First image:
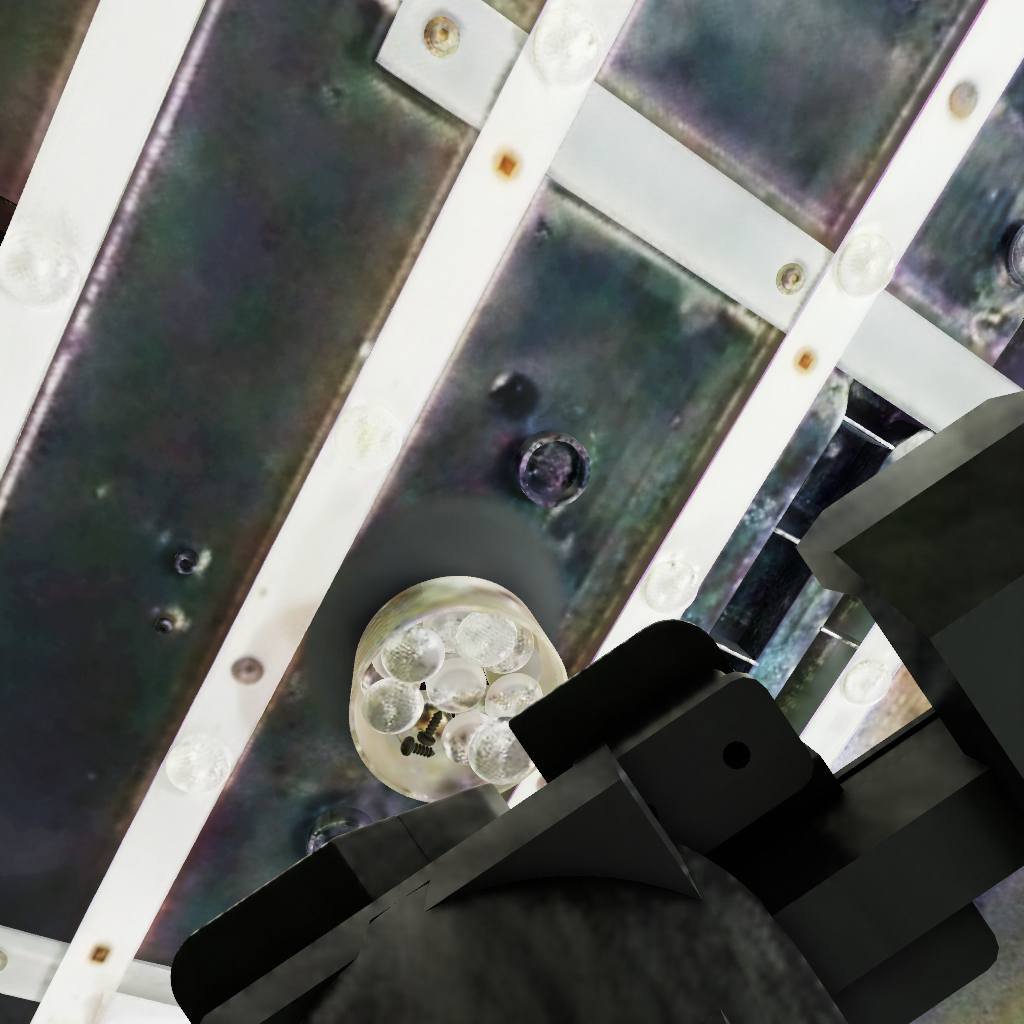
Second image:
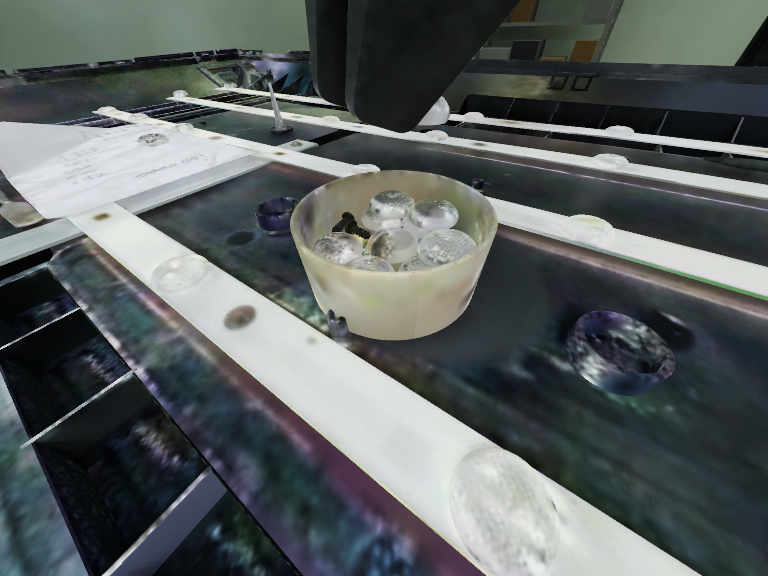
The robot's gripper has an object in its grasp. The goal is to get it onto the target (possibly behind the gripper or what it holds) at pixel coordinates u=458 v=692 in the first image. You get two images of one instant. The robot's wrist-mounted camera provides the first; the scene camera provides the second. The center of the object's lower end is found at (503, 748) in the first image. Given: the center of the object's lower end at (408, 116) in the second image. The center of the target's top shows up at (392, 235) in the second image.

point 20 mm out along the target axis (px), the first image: (468, 735)
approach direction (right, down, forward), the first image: [-0.19, -0.29, 0.94]
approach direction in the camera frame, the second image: [0.02, 0.72, 0.70]
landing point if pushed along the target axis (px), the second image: (404, 248)
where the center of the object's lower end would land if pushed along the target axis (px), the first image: (481, 677)
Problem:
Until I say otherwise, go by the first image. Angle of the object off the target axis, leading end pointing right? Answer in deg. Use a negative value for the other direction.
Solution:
1
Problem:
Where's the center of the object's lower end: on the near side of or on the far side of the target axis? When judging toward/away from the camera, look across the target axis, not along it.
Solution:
near side
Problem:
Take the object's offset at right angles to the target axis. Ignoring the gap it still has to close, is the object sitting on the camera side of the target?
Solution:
Yes
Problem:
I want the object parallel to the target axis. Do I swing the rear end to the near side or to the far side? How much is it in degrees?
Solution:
far side, 6°
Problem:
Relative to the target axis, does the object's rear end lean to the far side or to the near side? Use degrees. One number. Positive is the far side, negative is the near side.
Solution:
-6
